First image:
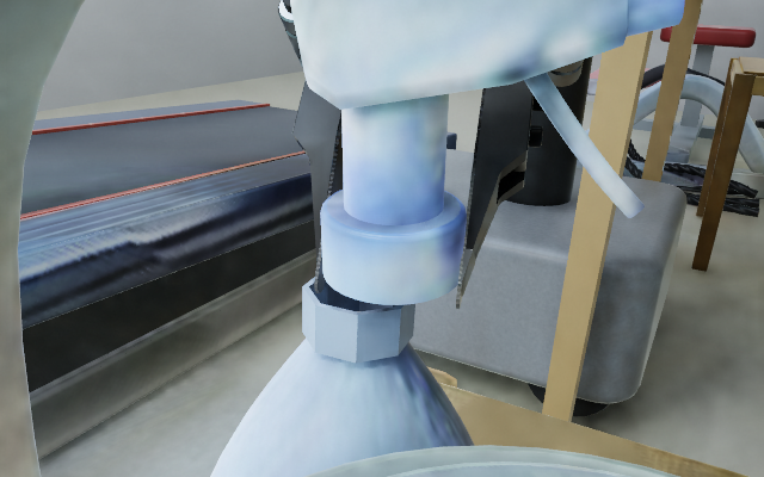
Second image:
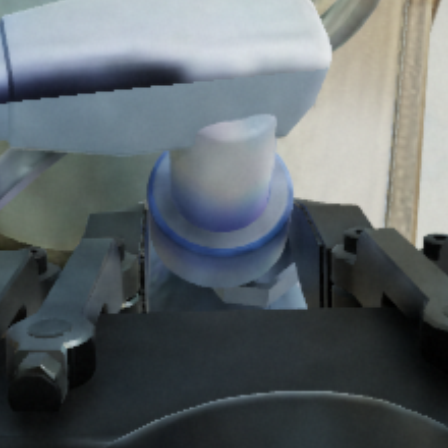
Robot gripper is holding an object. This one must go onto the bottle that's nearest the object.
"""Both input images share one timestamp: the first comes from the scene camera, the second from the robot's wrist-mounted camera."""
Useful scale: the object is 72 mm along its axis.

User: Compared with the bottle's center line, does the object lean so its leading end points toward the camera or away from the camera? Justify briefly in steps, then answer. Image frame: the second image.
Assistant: If it were straight, the object would be seen about 23° from end-on
It's seen about 29° from end-on
Its top leans 29 - 23 = 6° away from the camera, so its leading end points toward the camera
=> Toward
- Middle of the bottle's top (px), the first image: (359,288)
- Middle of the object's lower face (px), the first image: (392,268)
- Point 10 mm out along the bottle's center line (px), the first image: (360,249)
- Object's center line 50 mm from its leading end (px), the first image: (395,47)
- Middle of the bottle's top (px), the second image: (252,236)
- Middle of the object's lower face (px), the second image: (218,222)
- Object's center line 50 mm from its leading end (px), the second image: (225,95)
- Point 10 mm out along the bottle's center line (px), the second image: (253,218)
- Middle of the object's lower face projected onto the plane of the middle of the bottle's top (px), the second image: (218,234)
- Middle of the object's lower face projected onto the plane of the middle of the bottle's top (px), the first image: (391,294)

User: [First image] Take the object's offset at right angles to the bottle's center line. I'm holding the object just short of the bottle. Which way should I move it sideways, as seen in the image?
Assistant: Left.

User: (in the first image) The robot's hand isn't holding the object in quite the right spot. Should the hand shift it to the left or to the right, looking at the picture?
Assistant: It should shift it to the left.
